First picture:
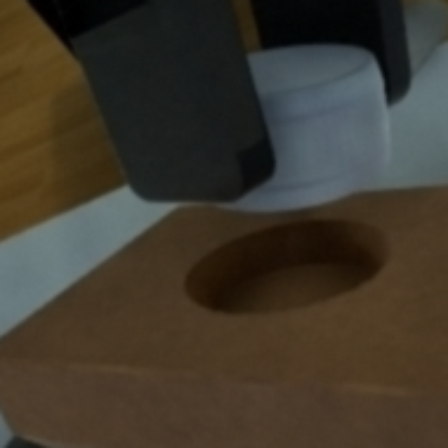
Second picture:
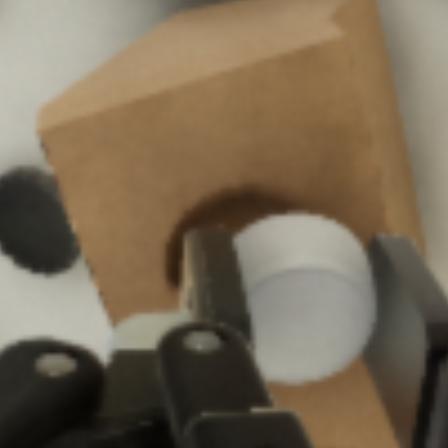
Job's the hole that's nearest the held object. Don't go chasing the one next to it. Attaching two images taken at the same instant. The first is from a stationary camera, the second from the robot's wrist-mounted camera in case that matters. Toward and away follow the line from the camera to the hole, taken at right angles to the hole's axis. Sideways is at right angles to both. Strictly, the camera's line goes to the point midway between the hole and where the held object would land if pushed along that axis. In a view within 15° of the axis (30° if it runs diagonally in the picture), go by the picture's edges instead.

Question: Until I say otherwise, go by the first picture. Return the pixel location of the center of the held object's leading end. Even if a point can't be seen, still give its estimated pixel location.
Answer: (288, 166)

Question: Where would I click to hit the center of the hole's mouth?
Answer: (285, 260)

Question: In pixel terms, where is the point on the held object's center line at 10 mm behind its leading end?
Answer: (279, 93)

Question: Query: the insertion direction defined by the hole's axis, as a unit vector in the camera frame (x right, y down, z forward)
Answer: [0.21, 0.85, 0.49]

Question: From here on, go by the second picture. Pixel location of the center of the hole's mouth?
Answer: (245, 261)

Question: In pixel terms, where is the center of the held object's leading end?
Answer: (290, 281)

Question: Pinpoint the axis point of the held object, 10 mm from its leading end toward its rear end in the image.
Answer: (298, 316)

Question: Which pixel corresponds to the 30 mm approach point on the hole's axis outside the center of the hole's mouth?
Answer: (275, 344)

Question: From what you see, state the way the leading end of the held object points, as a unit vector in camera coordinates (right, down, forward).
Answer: [-0.01, -0.60, 0.80]

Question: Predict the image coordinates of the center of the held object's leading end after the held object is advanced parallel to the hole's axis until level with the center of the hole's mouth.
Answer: (278, 252)

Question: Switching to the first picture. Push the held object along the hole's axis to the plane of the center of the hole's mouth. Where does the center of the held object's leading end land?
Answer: (302, 242)

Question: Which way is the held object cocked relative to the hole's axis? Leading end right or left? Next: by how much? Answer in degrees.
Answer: Left, 4 degrees

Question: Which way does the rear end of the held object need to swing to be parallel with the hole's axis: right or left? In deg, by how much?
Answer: Left, 4 degrees

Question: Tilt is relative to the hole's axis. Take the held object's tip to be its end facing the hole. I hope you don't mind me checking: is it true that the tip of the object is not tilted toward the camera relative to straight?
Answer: Yes

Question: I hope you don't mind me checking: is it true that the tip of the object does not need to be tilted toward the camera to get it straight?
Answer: No

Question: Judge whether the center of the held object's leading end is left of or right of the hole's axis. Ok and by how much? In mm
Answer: Right, 3.0 mm

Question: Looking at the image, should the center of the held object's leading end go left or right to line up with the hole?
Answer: Left

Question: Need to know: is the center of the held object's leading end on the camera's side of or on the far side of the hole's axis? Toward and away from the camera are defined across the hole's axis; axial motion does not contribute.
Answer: Far side

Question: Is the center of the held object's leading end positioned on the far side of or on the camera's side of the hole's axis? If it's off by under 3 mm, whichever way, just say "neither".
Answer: Far side

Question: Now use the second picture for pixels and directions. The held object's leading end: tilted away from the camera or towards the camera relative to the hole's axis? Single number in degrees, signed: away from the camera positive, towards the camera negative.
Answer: -6

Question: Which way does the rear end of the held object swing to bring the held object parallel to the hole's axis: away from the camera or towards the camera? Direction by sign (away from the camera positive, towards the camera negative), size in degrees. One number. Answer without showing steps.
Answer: -6
